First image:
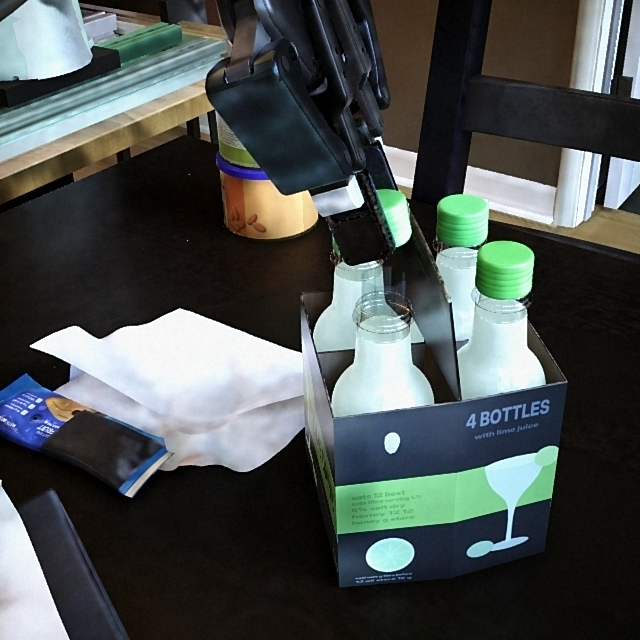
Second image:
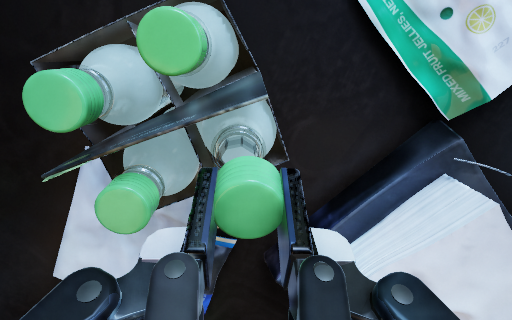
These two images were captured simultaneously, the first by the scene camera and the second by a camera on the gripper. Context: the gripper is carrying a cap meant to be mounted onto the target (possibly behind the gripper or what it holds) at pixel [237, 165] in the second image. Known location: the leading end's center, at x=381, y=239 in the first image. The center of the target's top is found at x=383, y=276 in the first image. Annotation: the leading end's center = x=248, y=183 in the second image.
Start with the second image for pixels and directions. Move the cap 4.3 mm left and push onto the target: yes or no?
No. Tilt the cap's back end 10 deg closer to the camera, pivoting on its leading end. Then make that move, and guide it straight on.
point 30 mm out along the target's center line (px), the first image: x=384, y=214
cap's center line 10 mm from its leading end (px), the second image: x=248, y=199
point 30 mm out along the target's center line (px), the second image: x=236, y=193
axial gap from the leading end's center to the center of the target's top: 20.5 mm
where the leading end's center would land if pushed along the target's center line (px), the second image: x=247, y=165
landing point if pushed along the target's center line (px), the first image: x=381, y=281
